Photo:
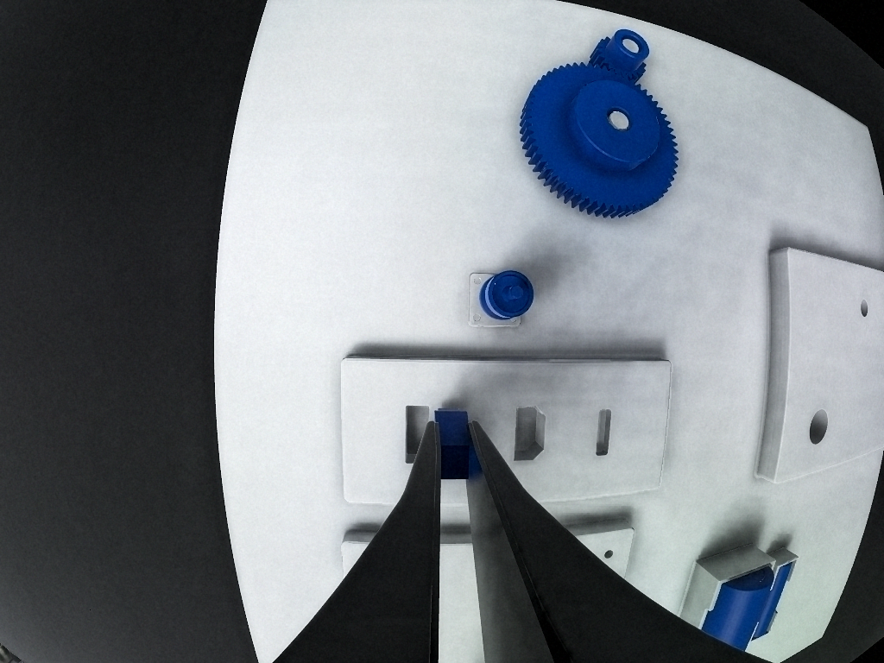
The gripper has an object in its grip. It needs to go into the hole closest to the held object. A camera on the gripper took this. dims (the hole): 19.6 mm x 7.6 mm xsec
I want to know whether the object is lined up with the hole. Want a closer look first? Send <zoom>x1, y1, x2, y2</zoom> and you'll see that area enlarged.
<zoom>380, 340, 530, 490</zoom>
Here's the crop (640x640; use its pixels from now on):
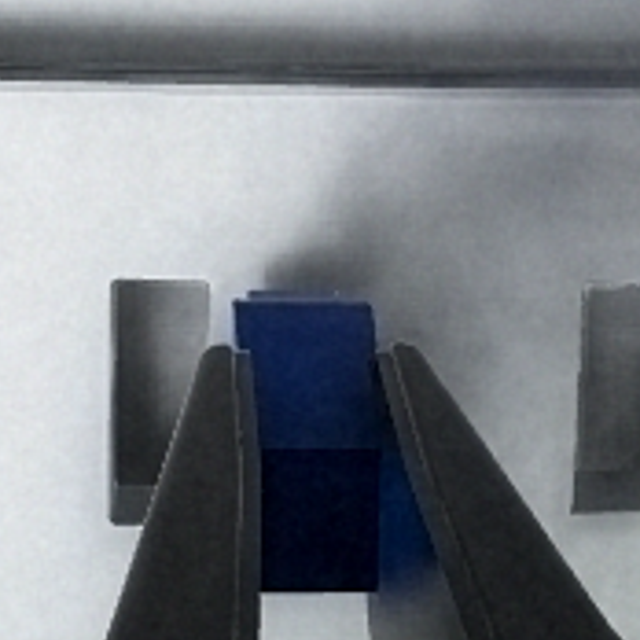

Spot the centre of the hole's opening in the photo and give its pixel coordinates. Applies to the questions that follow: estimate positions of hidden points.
(159, 404)

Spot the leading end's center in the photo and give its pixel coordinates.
(288, 406)

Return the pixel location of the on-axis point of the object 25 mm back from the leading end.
(314, 516)

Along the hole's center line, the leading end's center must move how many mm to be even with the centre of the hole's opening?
Can't tell exactly when looking along the axis: about 0 to 10 mm. A look from the side would settle it.

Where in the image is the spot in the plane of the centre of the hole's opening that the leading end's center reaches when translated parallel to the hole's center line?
(287, 400)

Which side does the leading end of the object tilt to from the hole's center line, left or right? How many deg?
0°

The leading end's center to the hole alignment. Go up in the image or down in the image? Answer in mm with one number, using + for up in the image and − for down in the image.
0

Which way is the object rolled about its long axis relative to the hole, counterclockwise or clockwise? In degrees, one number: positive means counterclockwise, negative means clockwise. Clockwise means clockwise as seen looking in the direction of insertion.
0

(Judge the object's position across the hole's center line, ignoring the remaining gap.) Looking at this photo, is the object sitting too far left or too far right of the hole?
It's sitting too far right.

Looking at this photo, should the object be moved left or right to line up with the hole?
It should be moved left.

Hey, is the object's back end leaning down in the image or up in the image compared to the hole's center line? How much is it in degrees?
Down, 1°

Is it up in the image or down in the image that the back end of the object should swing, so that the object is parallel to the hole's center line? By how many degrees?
Up, 1°

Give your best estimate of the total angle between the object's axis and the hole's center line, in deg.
1°
